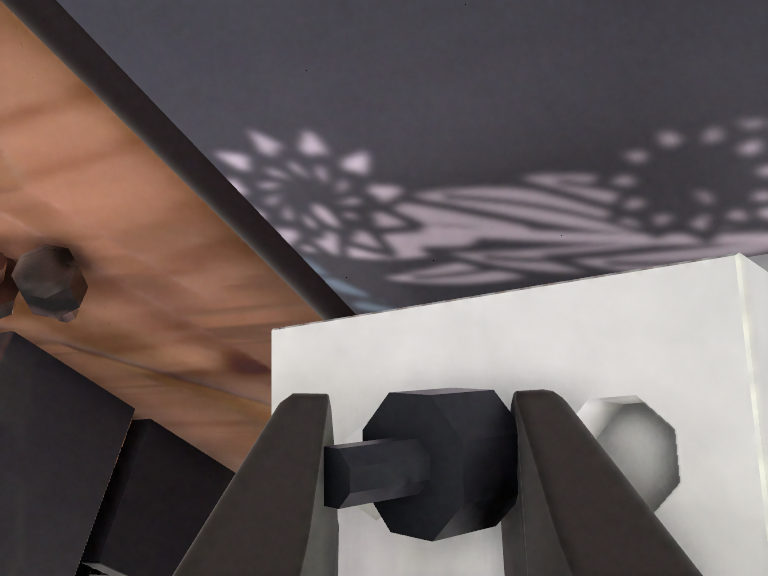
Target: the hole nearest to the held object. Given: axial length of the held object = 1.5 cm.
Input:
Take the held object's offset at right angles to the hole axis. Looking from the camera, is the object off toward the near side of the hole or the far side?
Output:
Far side

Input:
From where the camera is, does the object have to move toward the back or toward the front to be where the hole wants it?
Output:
front

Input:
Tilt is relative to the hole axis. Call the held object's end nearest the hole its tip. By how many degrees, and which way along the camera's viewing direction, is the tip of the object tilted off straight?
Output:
11° toward the camera

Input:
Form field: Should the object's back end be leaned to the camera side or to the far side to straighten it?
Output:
The back end should be leaned 11° to the camera side.

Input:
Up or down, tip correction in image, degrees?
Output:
Down 6°
